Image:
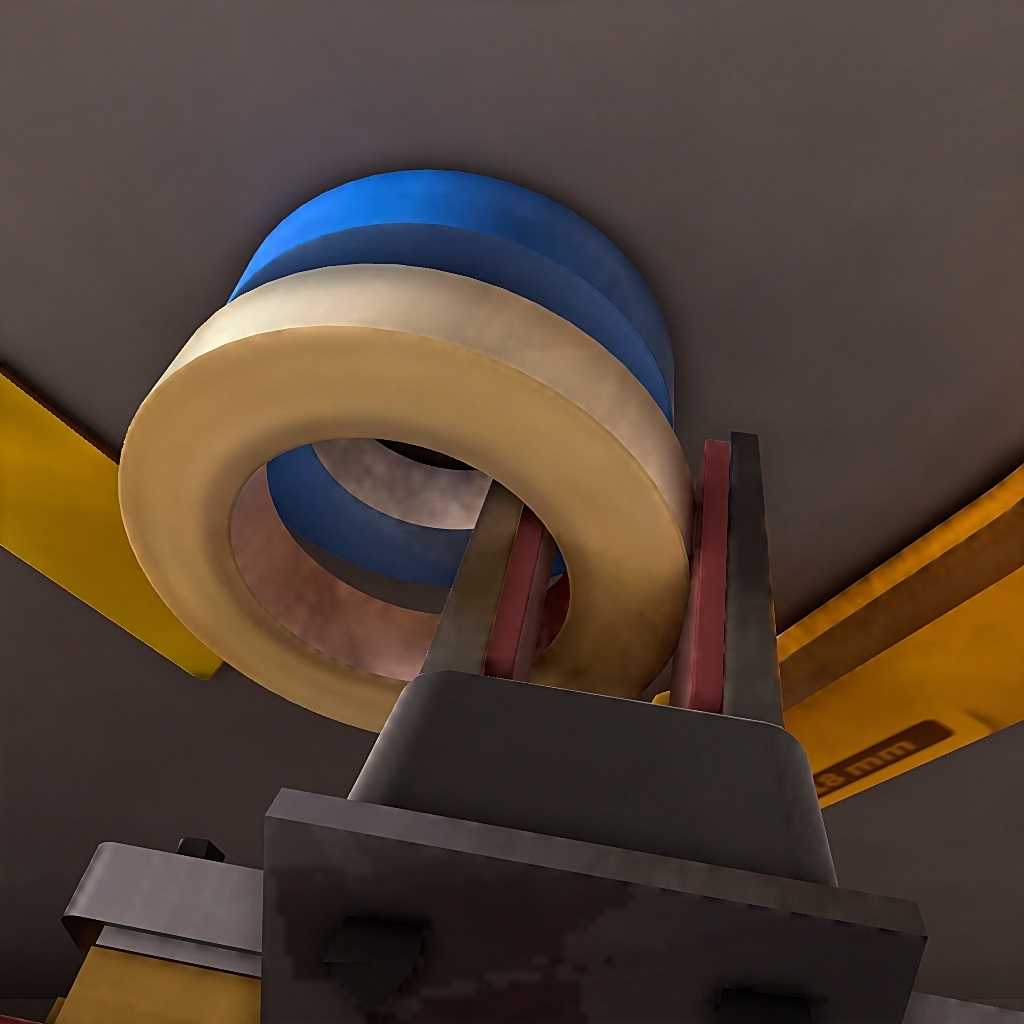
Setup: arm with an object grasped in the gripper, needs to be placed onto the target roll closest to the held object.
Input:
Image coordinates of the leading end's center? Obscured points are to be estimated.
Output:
[422, 505]
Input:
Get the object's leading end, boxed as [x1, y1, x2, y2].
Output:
[161, 263, 695, 677]
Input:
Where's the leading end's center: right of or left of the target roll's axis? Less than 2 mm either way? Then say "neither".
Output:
neither
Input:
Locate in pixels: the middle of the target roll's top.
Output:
[437, 436]
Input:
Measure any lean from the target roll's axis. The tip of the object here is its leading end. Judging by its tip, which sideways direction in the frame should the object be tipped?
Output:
Left
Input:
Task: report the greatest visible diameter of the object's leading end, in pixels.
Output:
549 px
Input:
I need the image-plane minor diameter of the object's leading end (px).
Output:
394 px
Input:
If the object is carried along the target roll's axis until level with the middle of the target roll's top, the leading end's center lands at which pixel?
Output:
[446, 412]
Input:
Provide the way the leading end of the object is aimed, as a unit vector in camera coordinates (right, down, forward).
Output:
[0.17, -0.67, 0.72]
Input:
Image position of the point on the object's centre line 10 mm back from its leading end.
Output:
[404, 558]
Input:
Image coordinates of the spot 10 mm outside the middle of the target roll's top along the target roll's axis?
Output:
[425, 480]
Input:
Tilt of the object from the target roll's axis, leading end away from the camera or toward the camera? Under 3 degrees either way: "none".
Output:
none
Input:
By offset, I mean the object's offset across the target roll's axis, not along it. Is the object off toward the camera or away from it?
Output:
toward
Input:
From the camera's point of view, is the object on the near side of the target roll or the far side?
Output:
The near side.
